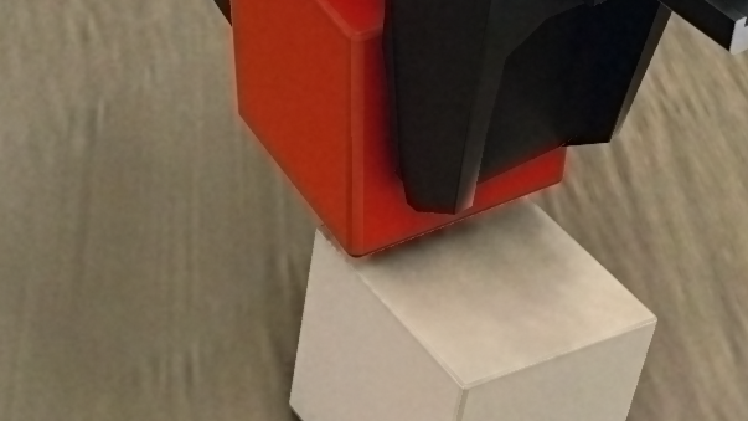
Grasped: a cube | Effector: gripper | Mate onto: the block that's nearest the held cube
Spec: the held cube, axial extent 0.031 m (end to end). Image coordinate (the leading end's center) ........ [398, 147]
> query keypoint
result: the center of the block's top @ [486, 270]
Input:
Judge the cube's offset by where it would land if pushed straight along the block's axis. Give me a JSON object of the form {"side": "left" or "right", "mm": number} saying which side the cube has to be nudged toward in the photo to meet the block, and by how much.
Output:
{"side": "right", "mm": 13.2}
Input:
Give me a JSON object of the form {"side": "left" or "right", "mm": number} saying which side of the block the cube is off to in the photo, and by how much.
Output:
{"side": "left", "mm": 13.2}
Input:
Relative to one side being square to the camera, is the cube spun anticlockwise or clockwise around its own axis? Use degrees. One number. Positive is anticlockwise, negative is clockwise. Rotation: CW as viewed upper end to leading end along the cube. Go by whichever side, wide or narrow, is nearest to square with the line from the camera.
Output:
31
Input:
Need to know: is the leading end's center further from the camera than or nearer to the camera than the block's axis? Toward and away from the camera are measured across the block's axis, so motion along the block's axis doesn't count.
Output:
Further
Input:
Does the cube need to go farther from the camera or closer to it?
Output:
Closer to the camera, by 12.8 mm.
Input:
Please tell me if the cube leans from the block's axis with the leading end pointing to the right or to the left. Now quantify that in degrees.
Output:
7° right
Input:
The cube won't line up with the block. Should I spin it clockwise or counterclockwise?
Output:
Spin it 4° counterclockwise.
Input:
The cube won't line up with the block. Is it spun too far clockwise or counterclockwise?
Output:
It's spun 4° too far clockwise.
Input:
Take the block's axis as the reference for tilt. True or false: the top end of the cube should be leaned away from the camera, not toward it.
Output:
True
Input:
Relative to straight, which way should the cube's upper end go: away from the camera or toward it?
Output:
Its upper end should go away from the camera.
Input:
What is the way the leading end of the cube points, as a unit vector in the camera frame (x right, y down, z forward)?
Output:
[-0.05, 0.68, 0.73]
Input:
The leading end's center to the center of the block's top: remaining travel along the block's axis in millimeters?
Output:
5.3 mm
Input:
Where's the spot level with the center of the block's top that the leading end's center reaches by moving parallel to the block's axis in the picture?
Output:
[391, 183]
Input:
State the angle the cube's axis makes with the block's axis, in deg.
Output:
11
